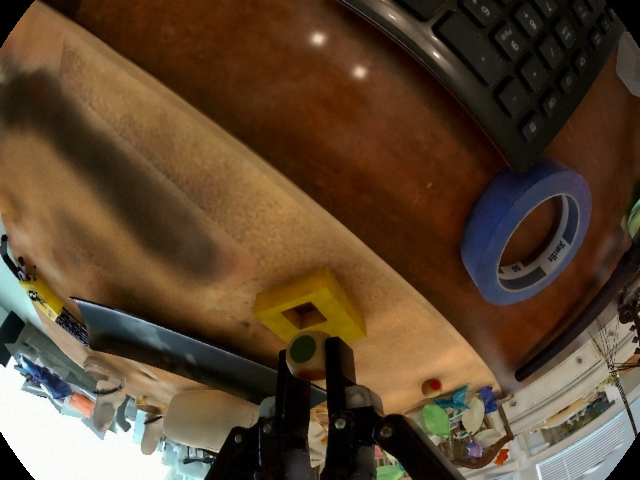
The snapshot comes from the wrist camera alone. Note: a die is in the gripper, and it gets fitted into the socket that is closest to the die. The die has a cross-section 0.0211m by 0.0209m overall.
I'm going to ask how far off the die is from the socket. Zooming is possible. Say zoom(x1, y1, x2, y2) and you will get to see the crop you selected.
zoom(250, 230, 420, 400)
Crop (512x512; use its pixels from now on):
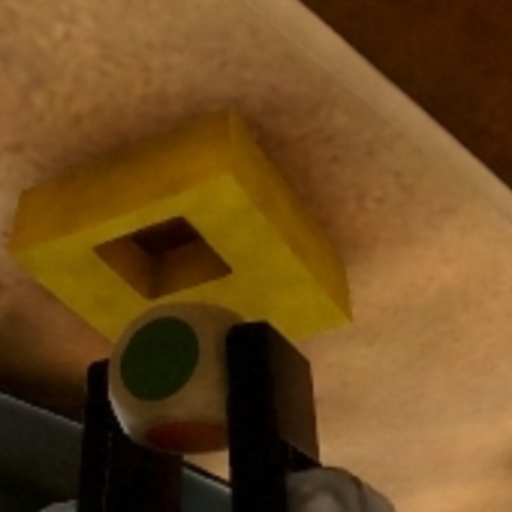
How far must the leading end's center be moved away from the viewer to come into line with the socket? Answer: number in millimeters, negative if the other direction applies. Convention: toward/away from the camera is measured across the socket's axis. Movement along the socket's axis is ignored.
+11
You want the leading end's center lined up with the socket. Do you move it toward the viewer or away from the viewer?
Away
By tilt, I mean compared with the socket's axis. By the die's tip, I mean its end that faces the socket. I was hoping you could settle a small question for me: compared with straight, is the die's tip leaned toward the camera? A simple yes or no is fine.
Yes
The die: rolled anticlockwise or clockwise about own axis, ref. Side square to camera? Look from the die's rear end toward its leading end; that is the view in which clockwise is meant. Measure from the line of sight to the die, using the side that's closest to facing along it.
Anticlockwise
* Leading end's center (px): (190, 327)
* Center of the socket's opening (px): (163, 261)
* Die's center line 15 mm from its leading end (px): (189, 403)
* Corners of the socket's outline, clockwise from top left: (88, 247), (181, 214), (236, 272), (147, 301)
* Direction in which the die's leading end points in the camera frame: [-0.01, -0.64, 0.76]
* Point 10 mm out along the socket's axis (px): (161, 300)
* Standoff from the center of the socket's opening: 23 mm
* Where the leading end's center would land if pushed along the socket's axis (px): (191, 229)
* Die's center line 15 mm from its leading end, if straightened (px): (190, 401)
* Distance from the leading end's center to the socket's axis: 12 mm
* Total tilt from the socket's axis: 4°
